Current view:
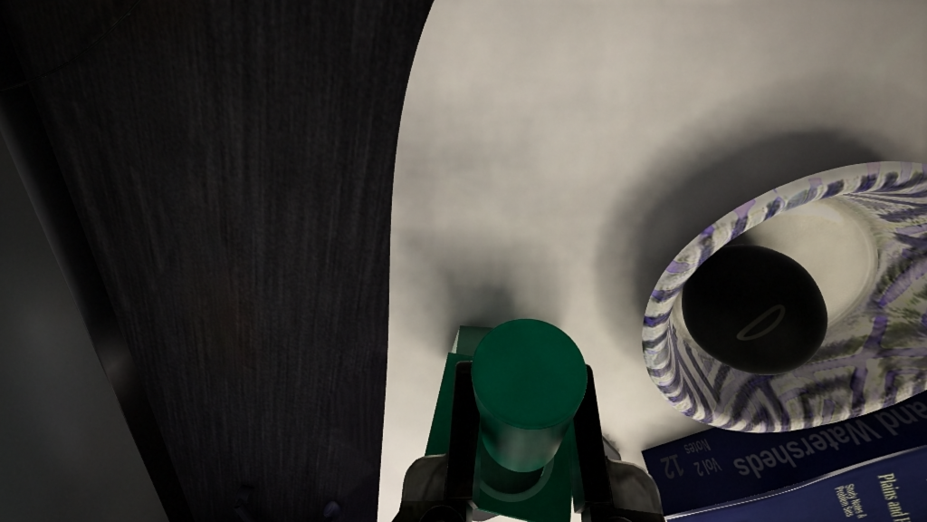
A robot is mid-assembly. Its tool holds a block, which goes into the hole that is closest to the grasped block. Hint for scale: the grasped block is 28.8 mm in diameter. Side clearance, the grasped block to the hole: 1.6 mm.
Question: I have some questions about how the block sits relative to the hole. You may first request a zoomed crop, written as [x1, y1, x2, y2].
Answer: [410, 310, 620, 520]
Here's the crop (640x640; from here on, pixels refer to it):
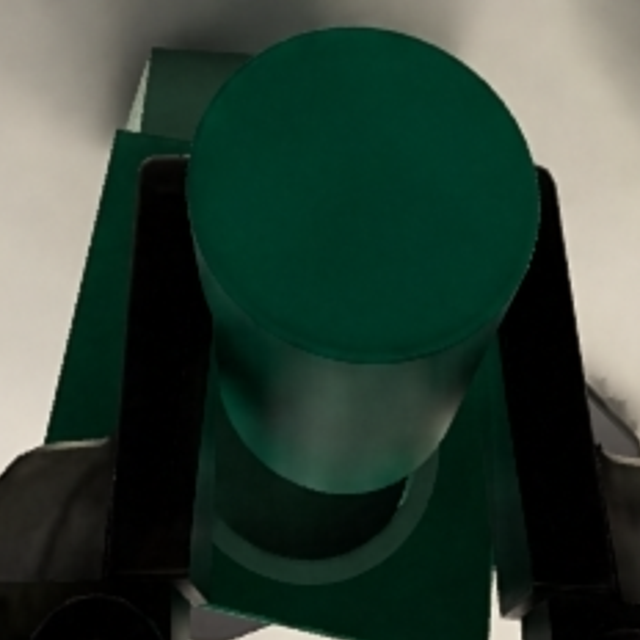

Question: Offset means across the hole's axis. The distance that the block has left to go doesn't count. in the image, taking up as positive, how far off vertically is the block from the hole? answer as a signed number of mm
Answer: +3.2 mm

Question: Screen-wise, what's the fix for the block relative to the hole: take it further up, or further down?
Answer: Take it further down on the screen.

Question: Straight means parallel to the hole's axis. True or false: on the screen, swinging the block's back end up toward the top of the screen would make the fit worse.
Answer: True

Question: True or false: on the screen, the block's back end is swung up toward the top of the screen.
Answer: True

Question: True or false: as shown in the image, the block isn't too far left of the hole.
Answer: True

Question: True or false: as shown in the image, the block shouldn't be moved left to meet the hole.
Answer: False

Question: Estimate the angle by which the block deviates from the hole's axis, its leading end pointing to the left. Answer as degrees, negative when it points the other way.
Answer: 1

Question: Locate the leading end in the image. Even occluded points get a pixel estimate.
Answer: [335, 361]

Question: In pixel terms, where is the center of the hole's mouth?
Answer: [301, 427]

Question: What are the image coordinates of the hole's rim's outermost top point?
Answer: [294, 306]

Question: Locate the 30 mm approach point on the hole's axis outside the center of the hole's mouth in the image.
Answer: [302, 389]

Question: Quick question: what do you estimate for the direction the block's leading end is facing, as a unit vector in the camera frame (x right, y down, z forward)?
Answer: [0.08, 0.60, 0.80]

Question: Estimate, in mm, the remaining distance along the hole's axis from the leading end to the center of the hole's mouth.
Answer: Can't tell exactly from nearly end-on: probably 22 to 41 mm. A side view would help.

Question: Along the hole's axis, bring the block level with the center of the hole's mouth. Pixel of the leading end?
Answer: [330, 401]

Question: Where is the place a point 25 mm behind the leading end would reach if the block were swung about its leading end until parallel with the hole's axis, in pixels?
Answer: [342, 314]

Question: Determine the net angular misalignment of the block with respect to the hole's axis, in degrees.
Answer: 4 degrees
